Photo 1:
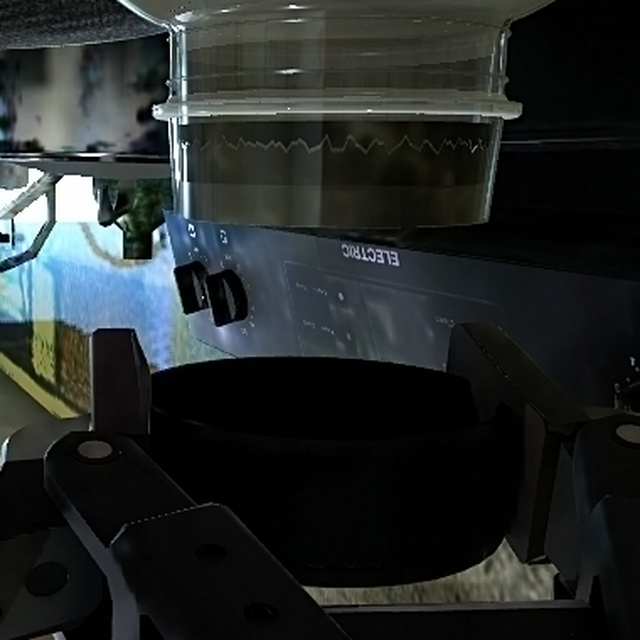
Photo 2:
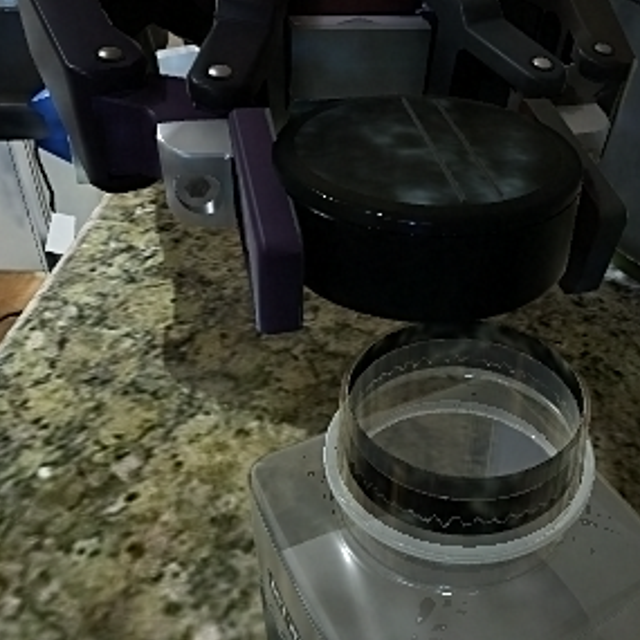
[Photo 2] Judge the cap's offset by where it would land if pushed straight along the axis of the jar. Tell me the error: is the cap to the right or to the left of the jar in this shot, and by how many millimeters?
To the left, 10 millimeters
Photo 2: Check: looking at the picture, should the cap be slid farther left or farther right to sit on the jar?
Farther right
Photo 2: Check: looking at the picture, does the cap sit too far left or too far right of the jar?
Too far left
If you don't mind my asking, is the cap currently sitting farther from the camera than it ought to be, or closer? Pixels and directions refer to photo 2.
farther
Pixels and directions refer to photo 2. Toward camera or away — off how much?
13 mm away from the camera.
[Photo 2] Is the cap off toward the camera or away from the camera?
away from the camera
